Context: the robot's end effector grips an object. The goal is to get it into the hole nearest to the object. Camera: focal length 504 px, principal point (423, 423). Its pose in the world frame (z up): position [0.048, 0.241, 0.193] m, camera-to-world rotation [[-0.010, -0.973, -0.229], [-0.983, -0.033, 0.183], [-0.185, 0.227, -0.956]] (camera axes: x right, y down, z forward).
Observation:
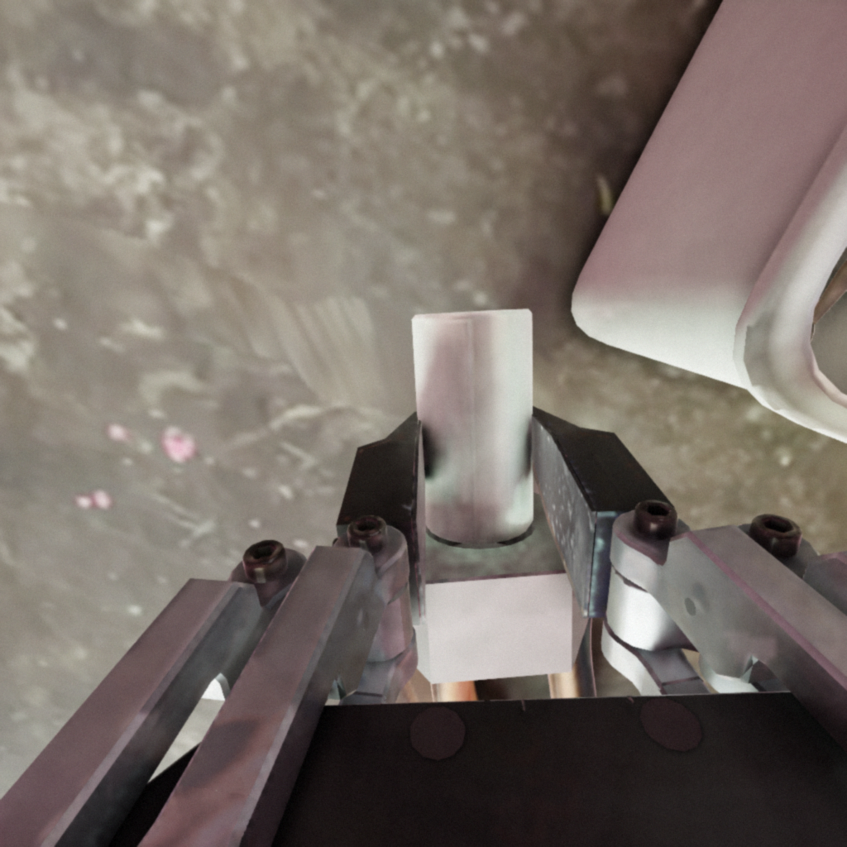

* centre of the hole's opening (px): (479, 523)
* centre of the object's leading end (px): (477, 520)
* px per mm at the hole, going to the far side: 1.6
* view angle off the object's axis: 66.0°
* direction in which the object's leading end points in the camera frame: [0.05, 0.97, 0.22]
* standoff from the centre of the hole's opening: 1.4 mm
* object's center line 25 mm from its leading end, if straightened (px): (473, 424)
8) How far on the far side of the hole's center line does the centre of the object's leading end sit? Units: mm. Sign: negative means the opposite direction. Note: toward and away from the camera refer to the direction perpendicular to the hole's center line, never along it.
-1.5
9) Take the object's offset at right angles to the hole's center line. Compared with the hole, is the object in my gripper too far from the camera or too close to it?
It's too close to the camera.
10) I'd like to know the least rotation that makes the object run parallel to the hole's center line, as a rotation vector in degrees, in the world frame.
[0, 0, 0]
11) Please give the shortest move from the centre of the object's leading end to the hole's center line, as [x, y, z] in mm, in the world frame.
[0.0, -0.2, -1.5]
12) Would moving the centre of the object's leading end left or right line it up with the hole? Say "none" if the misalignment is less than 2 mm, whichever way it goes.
none
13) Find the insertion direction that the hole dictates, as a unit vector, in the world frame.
[-1.00, -0.05, 0.00]
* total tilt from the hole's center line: 0.4°
